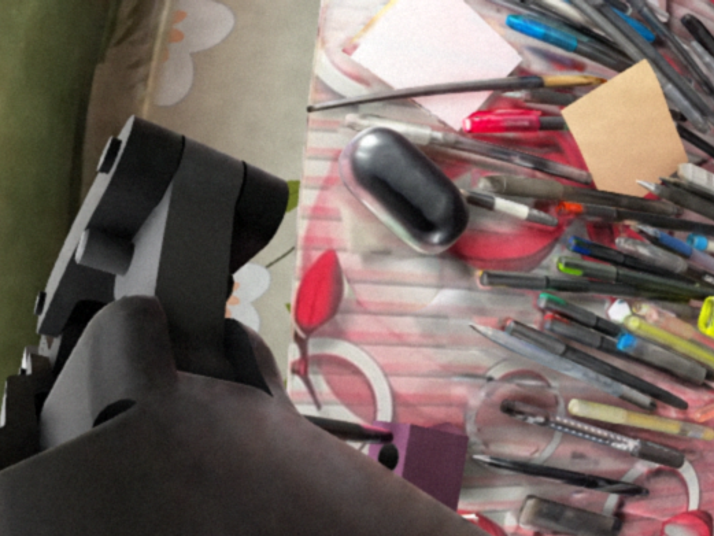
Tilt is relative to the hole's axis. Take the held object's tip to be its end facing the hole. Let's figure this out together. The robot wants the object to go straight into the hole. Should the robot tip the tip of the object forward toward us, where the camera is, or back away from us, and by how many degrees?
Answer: Forward toward us, 4 degrees.

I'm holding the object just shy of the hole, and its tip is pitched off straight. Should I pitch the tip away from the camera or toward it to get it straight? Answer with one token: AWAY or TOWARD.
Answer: TOWARD

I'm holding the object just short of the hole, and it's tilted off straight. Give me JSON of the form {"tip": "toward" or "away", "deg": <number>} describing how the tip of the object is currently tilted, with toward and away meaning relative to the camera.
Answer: {"tip": "away", "deg": 4}

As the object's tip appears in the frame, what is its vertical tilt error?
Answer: Tip tilted up

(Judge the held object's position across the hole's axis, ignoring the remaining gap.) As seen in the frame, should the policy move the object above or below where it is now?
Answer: Below

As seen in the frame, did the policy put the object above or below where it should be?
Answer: Above
